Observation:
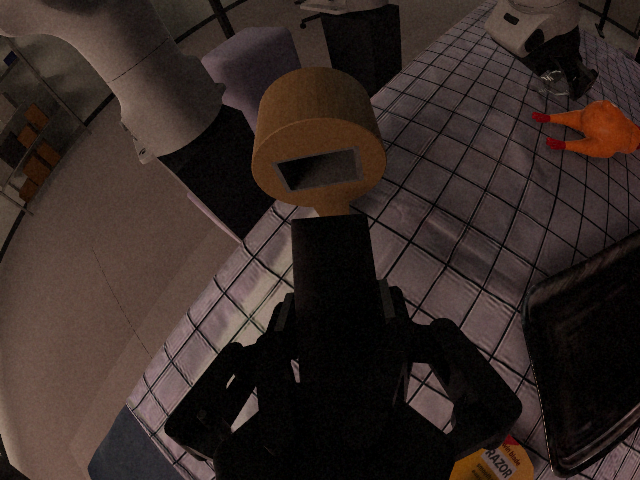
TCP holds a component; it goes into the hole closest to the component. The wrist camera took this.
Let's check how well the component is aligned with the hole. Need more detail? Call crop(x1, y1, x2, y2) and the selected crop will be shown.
crop(170, 10, 540, 380)
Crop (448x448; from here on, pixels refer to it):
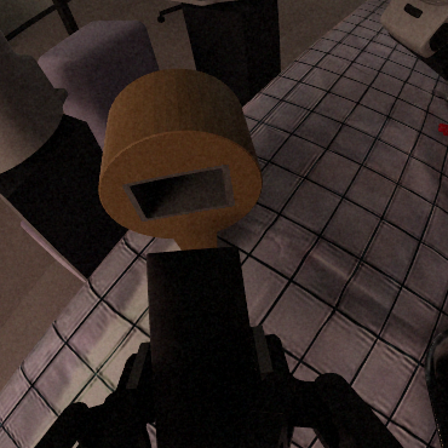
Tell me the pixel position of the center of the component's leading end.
x=193, y=262
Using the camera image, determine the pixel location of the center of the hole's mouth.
x=181, y=195
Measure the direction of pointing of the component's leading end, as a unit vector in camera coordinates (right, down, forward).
[-0.07, -0.90, 0.43]
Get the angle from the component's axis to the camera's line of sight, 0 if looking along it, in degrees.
62°
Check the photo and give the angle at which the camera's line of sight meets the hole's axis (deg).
50°
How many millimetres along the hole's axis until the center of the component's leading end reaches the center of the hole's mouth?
30.8 mm
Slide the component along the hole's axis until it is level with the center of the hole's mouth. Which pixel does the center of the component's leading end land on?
x=189, y=217
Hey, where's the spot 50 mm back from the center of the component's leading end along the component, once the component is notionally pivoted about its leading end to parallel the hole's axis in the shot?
x=200, y=350
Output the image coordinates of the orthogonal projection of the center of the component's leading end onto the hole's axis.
x=185, y=242
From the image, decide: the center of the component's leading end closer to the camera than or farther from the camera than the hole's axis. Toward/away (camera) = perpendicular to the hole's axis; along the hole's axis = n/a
farther
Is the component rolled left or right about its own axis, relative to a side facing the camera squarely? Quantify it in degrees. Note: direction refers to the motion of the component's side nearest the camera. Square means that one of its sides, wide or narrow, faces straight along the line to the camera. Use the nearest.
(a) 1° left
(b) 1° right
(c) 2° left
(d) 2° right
d
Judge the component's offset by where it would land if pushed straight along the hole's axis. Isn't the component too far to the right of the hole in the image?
Yes
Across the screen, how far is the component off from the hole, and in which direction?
3.3 mm to the right
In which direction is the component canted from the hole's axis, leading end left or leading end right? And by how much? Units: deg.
left, 1°
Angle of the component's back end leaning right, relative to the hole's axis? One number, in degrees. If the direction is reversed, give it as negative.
1
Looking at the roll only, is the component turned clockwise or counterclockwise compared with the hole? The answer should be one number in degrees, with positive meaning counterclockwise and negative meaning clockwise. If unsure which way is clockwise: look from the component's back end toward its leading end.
-9
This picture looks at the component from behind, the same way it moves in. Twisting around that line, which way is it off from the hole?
Clockwise.
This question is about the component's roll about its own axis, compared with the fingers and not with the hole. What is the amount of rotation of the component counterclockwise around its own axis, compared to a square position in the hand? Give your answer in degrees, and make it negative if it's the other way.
-10
